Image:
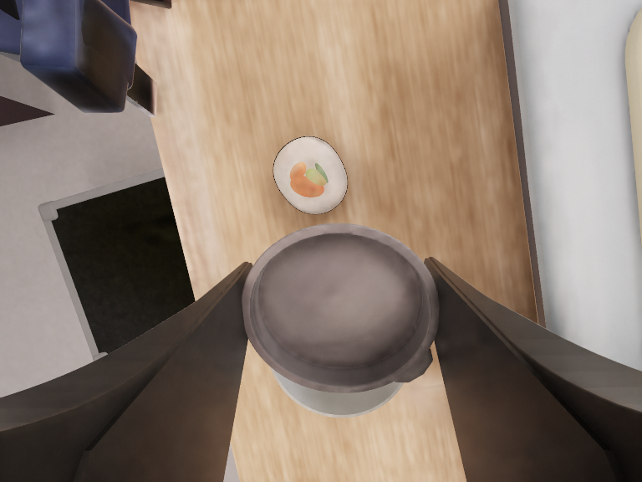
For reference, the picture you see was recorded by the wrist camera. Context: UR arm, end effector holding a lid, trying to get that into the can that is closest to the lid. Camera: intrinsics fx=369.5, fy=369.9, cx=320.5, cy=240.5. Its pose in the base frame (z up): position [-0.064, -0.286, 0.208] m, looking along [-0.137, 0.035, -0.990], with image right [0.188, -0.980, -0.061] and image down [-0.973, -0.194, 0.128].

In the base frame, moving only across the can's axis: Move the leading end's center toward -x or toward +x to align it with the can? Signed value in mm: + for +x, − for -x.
-28

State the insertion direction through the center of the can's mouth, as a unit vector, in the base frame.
[0.00, 0.00, -1.00]

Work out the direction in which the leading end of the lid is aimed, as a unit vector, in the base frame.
[0.26, 0.04, -0.96]

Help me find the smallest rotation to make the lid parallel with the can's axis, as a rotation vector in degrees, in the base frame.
[-2, 15, 0]

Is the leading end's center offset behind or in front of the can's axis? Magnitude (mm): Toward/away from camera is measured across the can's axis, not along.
29 mm in front

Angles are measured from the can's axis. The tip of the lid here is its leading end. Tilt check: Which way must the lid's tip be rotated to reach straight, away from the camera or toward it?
The tip must be rotated 15° away from the camera.

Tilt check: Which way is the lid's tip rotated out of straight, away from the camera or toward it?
The tip is rotated 15° toward the camera.

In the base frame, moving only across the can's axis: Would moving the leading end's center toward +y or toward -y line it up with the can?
-y
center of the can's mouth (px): (339, 349)
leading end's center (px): (339, 300)
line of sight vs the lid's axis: 32 degrees
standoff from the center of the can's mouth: 24 mm
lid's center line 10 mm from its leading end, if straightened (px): (339, 309)
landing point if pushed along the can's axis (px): (340, 284)
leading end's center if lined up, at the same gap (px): (338, 376)
